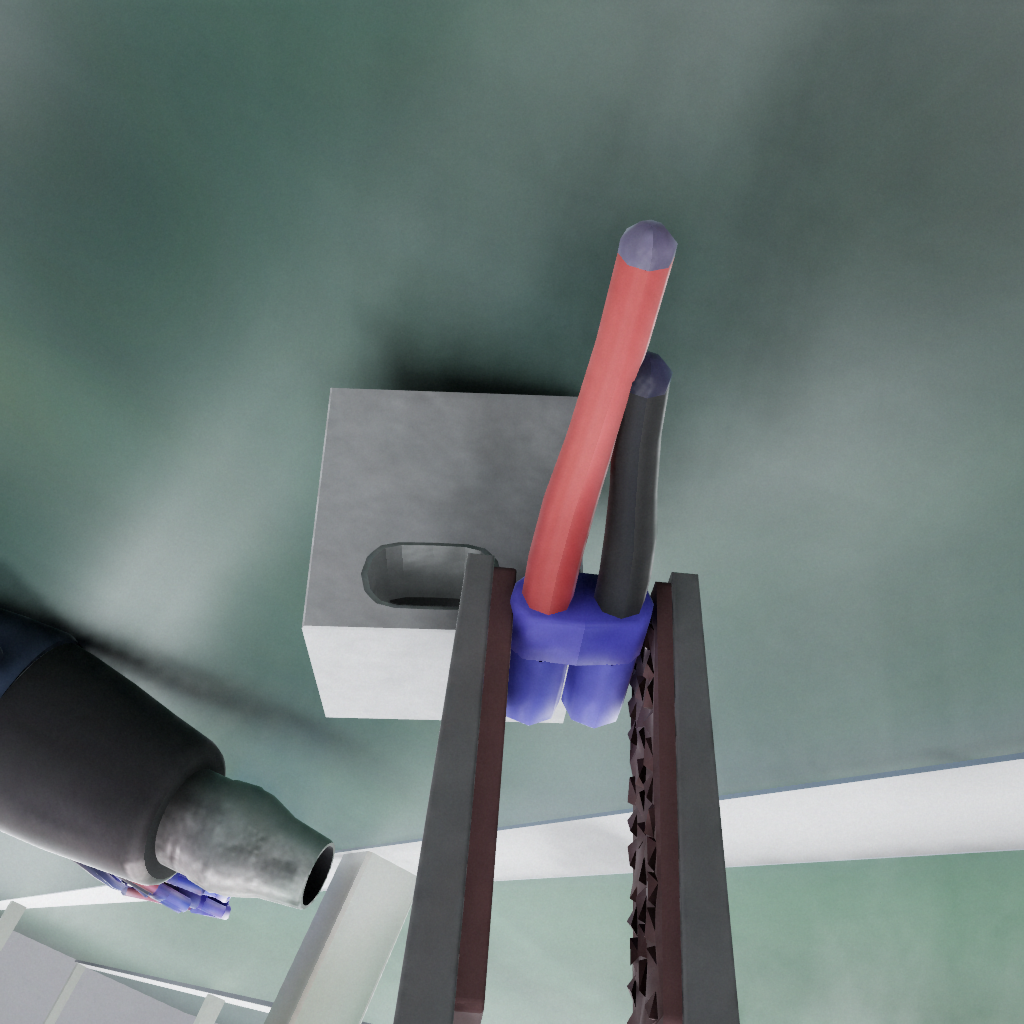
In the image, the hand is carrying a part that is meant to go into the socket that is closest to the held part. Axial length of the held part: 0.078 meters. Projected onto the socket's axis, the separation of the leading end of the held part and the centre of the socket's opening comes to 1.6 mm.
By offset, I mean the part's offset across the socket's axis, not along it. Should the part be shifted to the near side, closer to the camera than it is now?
No

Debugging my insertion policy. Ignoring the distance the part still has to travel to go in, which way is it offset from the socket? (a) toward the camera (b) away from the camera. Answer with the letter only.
a

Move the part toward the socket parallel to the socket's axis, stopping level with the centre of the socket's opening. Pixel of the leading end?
(558, 706)

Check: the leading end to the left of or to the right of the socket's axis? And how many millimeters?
20.4 mm right

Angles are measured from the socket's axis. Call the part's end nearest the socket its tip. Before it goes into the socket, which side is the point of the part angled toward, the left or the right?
It's angled toward the left.

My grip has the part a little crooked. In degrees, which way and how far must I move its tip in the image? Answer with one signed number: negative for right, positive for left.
-2°

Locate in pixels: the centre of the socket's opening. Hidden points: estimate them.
(431, 575)

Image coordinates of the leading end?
(559, 702)

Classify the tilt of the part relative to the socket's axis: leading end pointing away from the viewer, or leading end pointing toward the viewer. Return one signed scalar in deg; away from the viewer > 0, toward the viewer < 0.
-12

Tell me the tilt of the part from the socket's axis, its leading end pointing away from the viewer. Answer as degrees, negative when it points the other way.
-12

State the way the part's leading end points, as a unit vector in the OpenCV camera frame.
[-0.09, 0.68, 0.73]

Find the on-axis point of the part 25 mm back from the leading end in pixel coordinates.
(584, 593)

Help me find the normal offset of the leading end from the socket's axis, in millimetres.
28.3
